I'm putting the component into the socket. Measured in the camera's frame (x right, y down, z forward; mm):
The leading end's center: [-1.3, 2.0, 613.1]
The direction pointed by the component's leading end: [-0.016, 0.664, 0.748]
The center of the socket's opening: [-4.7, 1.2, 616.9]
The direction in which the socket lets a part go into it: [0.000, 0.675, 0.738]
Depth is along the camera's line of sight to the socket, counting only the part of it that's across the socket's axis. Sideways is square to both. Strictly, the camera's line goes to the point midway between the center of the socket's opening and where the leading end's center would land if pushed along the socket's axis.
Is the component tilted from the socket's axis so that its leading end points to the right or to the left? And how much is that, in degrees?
Left, 1°

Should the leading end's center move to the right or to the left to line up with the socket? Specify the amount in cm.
Left, 0.3 cm

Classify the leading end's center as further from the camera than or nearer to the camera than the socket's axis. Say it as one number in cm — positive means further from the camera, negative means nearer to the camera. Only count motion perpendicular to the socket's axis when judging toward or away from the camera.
-0.3

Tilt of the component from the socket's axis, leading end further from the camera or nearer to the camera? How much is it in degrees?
Further, 1°
